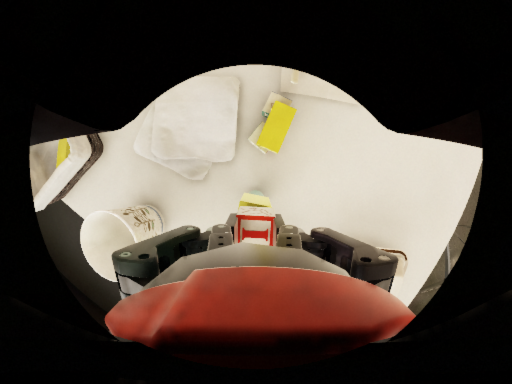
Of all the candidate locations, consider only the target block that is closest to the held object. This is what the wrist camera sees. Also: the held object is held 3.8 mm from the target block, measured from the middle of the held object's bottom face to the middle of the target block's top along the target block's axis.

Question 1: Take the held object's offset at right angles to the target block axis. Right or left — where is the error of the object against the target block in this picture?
Right
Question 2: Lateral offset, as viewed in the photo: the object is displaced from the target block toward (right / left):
Right
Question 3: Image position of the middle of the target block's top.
(252, 219)
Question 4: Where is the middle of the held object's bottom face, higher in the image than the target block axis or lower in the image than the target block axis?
Lower
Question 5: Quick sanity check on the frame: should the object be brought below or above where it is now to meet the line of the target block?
Above
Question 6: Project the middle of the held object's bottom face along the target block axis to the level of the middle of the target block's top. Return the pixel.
(256, 222)
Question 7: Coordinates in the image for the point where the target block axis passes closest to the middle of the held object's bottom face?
(252, 220)
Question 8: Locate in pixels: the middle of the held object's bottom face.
(256, 223)
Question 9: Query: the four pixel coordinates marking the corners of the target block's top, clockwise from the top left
(239, 200), (272, 207), (265, 237), (233, 231)
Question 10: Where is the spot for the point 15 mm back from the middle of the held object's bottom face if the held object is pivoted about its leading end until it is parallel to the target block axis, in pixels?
(256, 227)
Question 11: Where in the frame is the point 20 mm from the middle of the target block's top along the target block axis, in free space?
(252, 225)
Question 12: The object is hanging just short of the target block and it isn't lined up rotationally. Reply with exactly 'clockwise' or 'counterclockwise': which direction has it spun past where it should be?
counterclockwise
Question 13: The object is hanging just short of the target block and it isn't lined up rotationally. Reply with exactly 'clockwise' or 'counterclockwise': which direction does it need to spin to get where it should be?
clockwise
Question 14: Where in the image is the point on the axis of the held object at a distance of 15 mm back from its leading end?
(255, 228)
